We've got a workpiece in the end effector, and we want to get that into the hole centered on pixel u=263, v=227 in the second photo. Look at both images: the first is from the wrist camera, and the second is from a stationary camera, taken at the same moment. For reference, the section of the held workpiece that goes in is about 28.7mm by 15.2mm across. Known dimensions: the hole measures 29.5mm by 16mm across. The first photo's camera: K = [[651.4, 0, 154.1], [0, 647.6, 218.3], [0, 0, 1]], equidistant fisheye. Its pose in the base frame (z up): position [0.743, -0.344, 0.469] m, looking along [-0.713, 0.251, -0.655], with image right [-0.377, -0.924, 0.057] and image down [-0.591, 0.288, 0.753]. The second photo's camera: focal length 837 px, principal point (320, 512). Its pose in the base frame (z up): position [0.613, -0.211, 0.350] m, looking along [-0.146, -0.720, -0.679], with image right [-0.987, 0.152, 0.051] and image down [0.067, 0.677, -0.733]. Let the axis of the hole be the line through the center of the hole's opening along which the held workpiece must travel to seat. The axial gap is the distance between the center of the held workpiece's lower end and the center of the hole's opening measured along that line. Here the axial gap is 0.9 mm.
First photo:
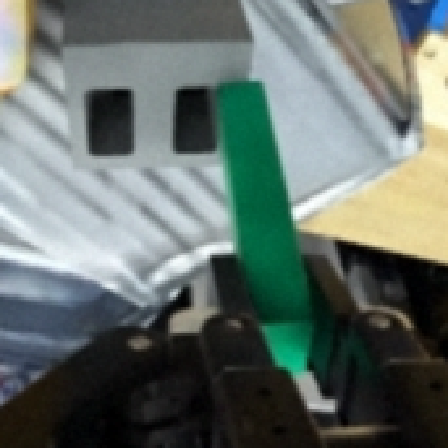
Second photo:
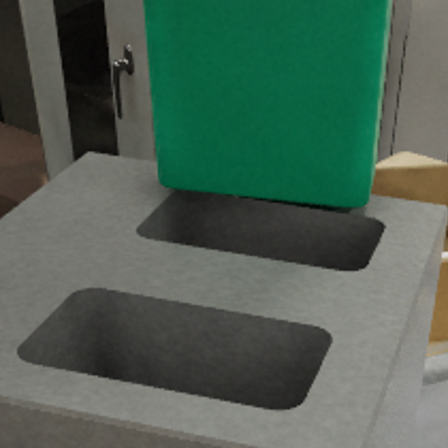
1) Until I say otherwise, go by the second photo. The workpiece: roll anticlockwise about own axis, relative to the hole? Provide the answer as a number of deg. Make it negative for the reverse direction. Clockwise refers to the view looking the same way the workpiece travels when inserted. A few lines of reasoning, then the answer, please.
Across its leading end, its midline runs from (168, 165) to (372, 187)
Matched to the hole, that would run from (172, 160) to (370, 192)
So it's rolled about 7° anticlockwise
=> 7
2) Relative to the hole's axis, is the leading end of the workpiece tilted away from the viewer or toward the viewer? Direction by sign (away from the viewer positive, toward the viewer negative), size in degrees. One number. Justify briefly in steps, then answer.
Leading end at (269, 176)
10 mm back along its center line: (270, 100)
If it were straight, that would be at (270, 99)
The difference has a component of 0.9 px toward the viewer
At about 2.45 px/mm, that's 0.9 / 2.45 = 0.4 mm
Its rear end leans asin(0.4 / 10) = 2° that way, so its leading end points away from the viewer
=> 2
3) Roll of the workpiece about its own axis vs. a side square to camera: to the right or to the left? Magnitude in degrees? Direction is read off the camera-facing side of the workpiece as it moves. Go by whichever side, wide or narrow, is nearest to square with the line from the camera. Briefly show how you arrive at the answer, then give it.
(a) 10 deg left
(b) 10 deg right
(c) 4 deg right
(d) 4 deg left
Across its leading end, its midline runs from (168, 165) to (372, 187)
Square to the camera, that would run from (165, 172) to (372, 179)
So it's rolled about 10° to the left
=> a
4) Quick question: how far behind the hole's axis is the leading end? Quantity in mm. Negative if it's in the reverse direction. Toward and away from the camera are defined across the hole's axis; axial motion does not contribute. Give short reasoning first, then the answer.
The second photo: leading end at (269, 176), hole at (263, 227)
The first photo: leading end at (240, 114), hole at (197, 121)
Let g be the gap along the axis, d the offset away from the second photo's camera, and s the offset to the right in the second photo
s ≈ 0.8 mm
In the second photo it looks 6.8 mm out along the axis: 0.91 g + 0.41 d = 6.8
In the first photo it looks 14.7 mm across the axis (right is positive): 0.99 d + 0.11 s = 14.7
Solving: g = 0.8 mm, d = 14.8 mm
=> 14.8
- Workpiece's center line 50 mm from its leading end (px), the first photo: (260, 230)
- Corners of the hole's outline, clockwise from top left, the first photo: (175, 87), (224, 86), (217, 152), (172, 154)
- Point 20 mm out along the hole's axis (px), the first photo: (203, 162)
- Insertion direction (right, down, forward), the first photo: [-0.06, -0.75, 0.66]
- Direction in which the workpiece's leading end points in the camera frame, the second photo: [-0.05, 0.71, 0.71]
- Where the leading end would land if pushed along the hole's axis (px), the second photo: (269, 182)
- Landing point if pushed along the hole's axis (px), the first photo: (240, 113)
